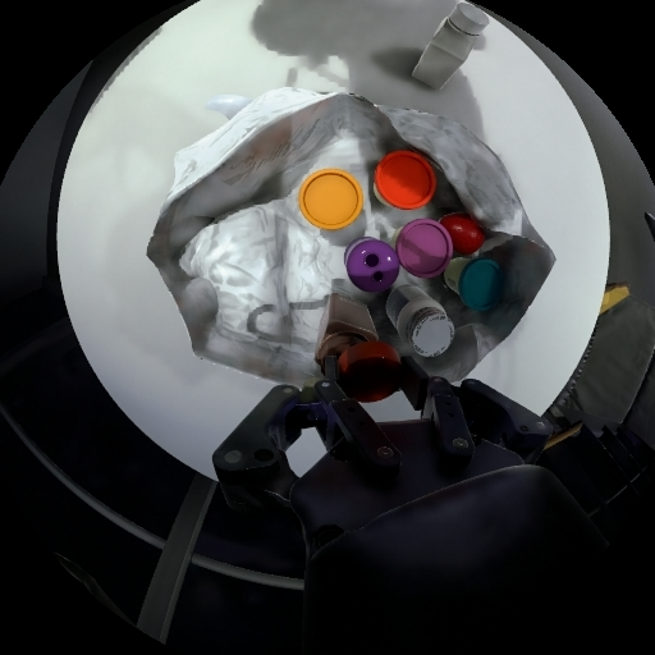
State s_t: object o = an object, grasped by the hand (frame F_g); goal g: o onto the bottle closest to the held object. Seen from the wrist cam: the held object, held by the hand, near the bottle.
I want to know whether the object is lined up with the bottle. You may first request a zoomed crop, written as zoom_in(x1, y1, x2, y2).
zoom_in(280, 270, 460, 450)
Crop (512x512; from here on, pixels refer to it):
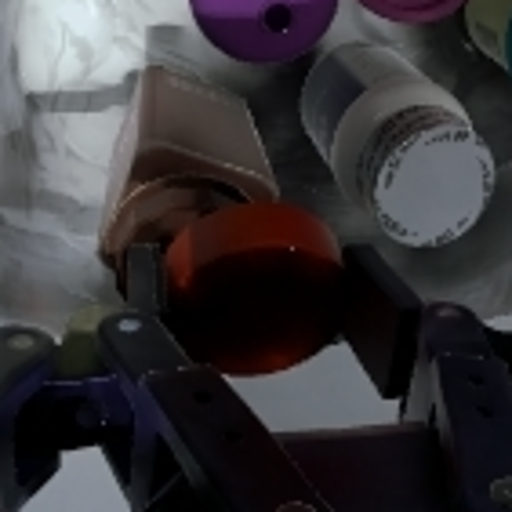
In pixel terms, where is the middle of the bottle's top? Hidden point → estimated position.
(189, 273)
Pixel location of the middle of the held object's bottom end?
(250, 275)
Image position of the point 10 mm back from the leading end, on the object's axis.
(256, 304)
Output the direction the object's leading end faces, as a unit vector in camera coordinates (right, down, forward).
[-0.01, -0.54, 0.84]
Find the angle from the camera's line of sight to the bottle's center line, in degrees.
32
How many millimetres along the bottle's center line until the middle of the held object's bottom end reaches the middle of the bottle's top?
7.1 mm
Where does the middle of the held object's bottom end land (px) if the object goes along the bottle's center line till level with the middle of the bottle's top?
(247, 259)
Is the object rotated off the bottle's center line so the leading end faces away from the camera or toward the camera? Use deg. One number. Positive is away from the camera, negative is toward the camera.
-10
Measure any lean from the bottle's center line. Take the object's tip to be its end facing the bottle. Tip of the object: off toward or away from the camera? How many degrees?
Toward, 10°
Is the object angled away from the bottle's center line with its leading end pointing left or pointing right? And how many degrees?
1° left
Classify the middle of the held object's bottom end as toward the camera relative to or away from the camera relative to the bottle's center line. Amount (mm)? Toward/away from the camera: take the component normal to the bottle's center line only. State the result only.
1.4 mm toward
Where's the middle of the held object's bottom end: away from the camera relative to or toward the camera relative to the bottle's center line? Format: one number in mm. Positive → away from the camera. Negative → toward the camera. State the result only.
-1.4
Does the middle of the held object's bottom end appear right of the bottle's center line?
Yes
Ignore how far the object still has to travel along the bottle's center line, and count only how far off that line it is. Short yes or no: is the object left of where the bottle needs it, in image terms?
No
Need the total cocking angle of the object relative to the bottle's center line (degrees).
10
